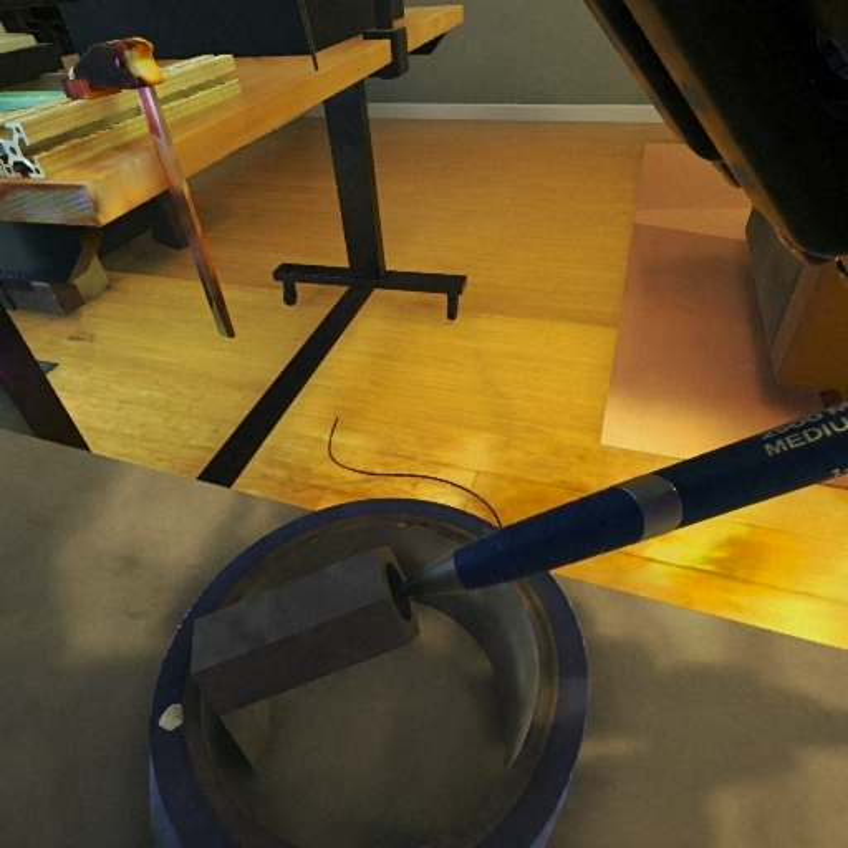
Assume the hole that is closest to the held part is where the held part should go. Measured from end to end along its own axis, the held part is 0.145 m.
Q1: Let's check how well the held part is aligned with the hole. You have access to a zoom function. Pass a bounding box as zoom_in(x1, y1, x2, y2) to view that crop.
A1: zoom_in(310, 410, 580, 680)
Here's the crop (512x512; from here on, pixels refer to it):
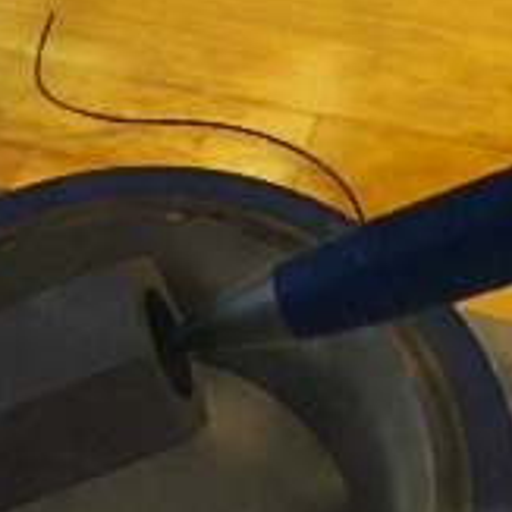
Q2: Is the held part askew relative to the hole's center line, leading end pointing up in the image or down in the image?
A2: up
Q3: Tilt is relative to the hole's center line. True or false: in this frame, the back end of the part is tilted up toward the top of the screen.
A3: False
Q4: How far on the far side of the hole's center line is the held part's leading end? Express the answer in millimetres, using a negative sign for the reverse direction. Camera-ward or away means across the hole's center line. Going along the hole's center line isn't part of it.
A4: 2.0
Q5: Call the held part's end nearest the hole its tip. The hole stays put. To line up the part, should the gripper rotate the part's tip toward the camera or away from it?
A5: Rotate the tip 14° toward the camera.
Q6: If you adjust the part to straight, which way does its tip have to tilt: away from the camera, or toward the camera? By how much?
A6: Toward the camera, 14 degrees
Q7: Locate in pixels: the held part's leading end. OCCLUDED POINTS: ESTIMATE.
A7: x=180, y=339
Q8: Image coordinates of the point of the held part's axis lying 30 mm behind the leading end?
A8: x=432, y=252
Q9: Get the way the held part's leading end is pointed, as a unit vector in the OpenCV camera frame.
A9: [-0.86, 0.39, 0.34]
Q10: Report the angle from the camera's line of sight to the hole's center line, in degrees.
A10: 76°
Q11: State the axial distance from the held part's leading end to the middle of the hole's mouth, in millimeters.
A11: 0.8 mm
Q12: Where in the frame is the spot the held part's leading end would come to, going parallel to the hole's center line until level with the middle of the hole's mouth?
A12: x=173, y=342
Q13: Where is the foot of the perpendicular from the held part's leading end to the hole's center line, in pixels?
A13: x=176, y=340
